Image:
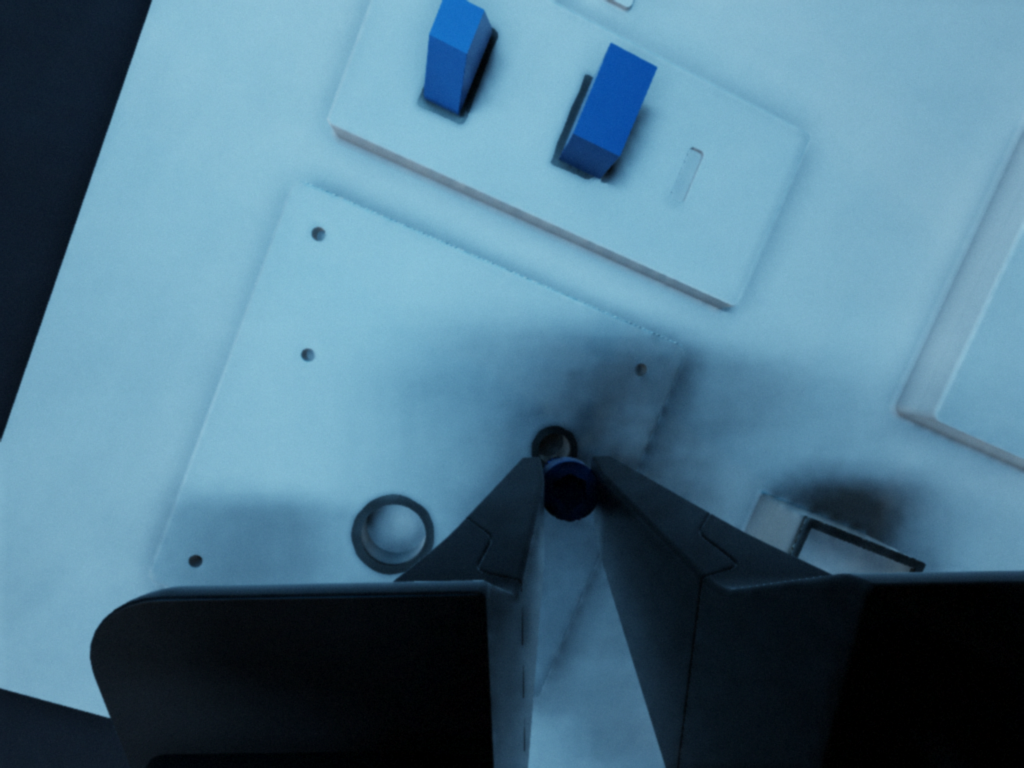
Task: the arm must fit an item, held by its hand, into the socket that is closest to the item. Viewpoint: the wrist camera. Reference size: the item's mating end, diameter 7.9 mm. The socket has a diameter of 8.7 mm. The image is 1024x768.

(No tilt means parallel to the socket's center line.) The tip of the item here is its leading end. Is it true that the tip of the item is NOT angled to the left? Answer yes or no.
yes

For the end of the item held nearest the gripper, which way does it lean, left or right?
left

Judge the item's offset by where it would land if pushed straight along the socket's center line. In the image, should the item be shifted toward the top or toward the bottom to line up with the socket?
Toward the top

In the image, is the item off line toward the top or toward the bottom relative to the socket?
Toward the bottom

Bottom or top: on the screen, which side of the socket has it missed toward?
bottom

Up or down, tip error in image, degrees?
Down 8°

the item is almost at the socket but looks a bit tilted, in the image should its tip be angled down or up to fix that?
its tip should be angled up.
